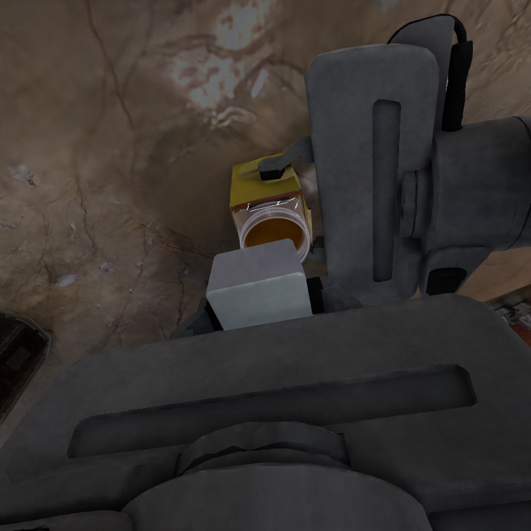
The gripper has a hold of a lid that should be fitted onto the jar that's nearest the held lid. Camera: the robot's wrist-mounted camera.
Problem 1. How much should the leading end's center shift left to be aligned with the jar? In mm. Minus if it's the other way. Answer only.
-13

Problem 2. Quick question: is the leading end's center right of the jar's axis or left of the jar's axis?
left

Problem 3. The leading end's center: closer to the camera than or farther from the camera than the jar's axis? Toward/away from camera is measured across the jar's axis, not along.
farther

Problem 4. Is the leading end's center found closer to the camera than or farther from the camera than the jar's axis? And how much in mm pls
farther, 11 mm

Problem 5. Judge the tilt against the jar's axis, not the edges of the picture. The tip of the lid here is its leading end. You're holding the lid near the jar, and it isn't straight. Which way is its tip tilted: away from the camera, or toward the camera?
toward

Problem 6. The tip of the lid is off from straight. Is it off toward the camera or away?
toward

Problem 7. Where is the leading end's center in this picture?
(261, 275)

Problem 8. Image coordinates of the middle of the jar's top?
(275, 247)

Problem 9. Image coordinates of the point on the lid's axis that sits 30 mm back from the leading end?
(264, 309)

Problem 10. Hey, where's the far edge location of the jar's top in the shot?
(278, 275)

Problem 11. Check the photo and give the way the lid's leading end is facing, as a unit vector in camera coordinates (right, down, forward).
[-0.07, -0.64, 0.76]

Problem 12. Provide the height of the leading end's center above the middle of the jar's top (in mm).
15 mm

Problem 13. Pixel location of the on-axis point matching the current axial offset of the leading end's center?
(278, 260)

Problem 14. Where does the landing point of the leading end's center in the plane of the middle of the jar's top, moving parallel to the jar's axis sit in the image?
(259, 262)
